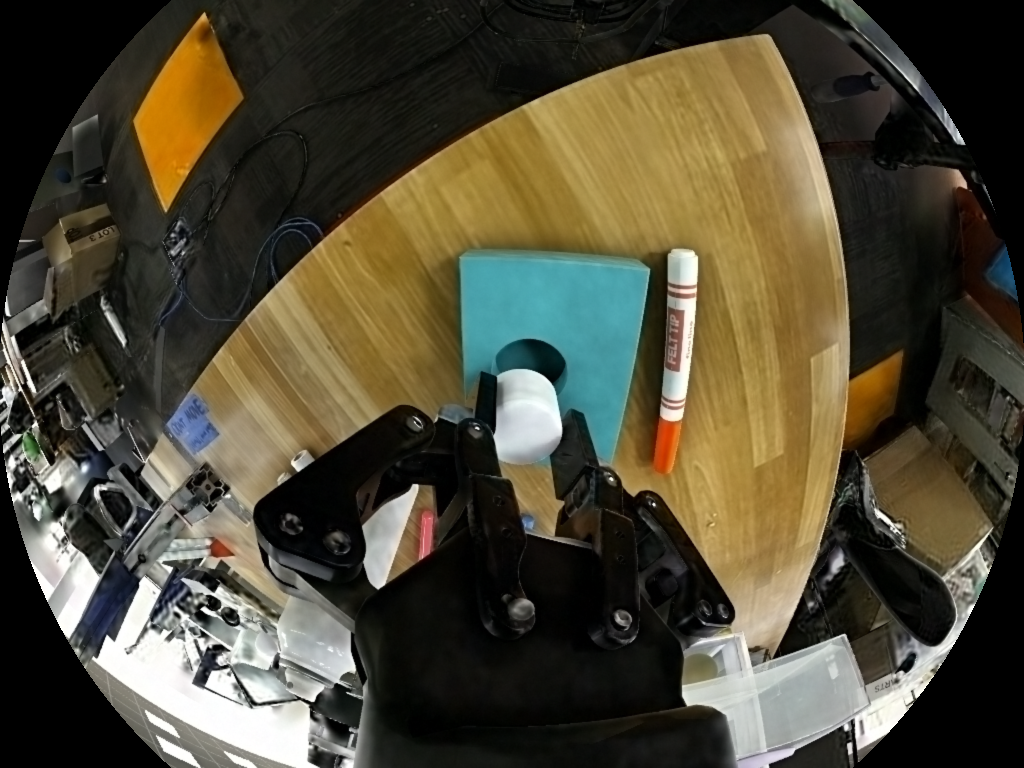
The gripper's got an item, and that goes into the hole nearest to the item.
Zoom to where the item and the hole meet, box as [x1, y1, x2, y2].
[450, 280, 630, 460]
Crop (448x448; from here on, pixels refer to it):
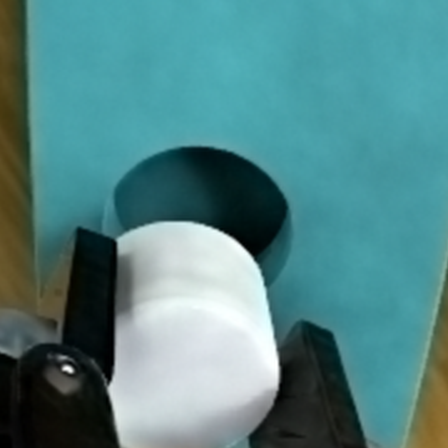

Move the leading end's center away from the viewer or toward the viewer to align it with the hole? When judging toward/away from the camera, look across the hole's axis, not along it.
toward

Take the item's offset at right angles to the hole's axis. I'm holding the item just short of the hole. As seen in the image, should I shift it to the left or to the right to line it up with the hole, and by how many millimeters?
To the right, 3 mm

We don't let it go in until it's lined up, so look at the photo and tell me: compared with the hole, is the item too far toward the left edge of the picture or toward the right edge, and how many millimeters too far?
Toward the left edge, 3 mm
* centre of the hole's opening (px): (197, 234)
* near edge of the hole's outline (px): (207, 146)
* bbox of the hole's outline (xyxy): [102, 146, 292, 313]
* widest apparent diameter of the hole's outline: 190 px
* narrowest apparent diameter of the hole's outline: 166 px
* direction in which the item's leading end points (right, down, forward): [-0.01, -0.51, 0.86]
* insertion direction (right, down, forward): [0.09, -0.50, 0.86]
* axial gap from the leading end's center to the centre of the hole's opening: 11 mm
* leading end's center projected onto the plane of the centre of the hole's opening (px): (177, 272)
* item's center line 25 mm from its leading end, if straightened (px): (163, 385)
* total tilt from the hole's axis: 6 deg
